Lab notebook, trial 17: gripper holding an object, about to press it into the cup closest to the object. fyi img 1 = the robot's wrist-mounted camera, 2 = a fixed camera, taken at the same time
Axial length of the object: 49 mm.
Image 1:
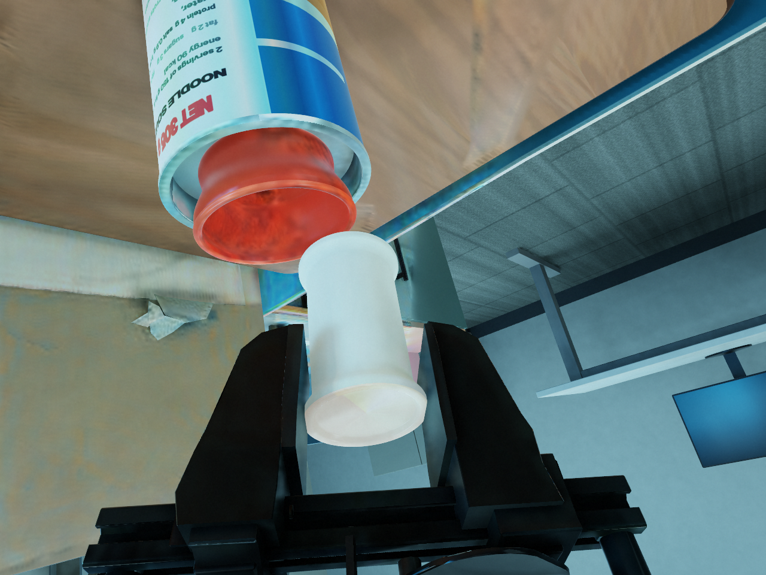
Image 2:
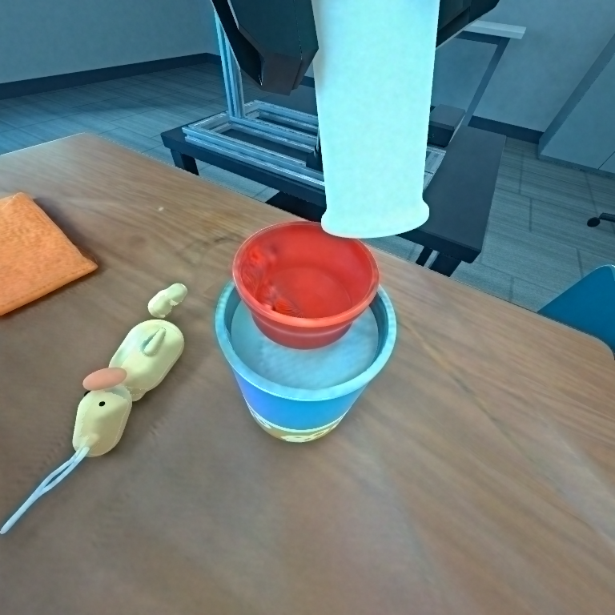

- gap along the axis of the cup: 0.015 m
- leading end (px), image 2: (372, 220)
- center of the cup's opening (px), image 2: (307, 262)
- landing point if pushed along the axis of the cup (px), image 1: (338, 223)

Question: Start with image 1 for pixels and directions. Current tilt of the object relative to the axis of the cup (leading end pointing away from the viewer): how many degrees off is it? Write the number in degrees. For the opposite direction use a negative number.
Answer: 21.8

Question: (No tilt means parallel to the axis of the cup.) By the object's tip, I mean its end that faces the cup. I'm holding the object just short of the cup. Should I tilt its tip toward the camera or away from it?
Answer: Toward the camera.

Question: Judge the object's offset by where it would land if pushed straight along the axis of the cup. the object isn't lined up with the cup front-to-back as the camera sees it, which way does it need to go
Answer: forward, toward the camera
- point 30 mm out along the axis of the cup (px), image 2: (316, 165)
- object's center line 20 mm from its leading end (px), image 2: (371, 137)
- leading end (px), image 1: (348, 267)

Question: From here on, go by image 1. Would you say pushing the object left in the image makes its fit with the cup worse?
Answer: No

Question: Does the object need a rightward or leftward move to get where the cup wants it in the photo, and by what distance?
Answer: Leftward, 18 mm

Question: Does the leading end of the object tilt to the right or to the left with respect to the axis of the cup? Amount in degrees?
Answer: right, 5.8°

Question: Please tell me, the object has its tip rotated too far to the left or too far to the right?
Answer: Too far to the right.
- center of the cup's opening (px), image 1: (278, 230)
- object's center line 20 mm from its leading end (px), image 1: (354, 320)
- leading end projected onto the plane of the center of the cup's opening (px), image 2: (360, 259)
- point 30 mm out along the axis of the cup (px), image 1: (296, 325)

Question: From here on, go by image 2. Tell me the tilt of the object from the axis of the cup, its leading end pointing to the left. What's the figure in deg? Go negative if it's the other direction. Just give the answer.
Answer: -16.1

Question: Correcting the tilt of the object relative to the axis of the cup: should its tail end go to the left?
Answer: no
